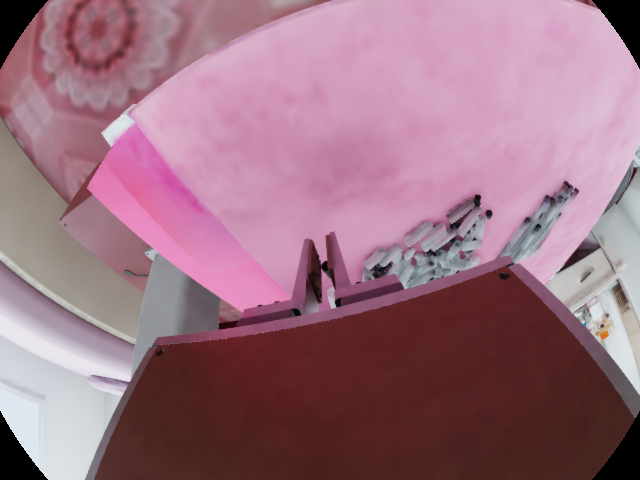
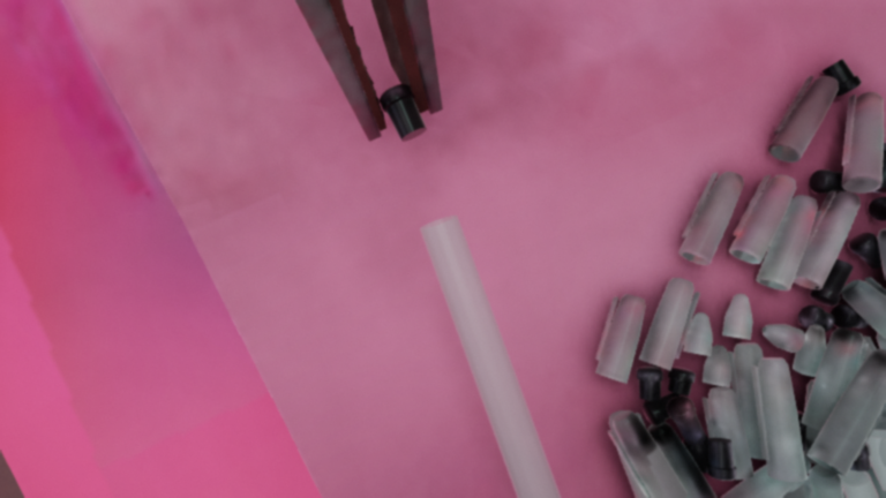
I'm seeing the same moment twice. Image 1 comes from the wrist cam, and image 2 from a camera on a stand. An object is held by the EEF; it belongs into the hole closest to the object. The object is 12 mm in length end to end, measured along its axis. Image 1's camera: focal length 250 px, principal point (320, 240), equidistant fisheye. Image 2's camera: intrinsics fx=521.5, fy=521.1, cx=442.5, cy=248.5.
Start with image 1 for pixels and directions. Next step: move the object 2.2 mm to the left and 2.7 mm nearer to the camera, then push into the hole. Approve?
Not yet. Swing the object's back end 5.9 deg to the right and 2.5 deg further from the camera, pivoting on its leading end. Then make that move, and guide it straight in.
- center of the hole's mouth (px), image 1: (333, 292)
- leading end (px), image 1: (331, 273)
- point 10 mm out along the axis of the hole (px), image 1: (331, 286)
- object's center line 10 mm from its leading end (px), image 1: (327, 266)
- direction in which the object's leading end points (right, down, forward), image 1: [0.26, 0.56, 0.79]
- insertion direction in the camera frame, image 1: [0.17, 0.63, 0.76]
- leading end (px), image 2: (414, 134)
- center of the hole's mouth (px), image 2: (438, 222)
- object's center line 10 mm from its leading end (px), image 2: (396, 98)
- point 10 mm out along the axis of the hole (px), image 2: (424, 183)
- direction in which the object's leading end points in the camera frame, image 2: [0.43, 0.90, -0.02]
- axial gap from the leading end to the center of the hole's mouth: 23.1 mm
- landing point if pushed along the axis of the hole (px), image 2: (446, 221)
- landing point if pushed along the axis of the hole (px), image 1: (334, 288)

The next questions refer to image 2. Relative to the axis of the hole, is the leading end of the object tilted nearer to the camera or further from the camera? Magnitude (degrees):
further, 3.3 deg
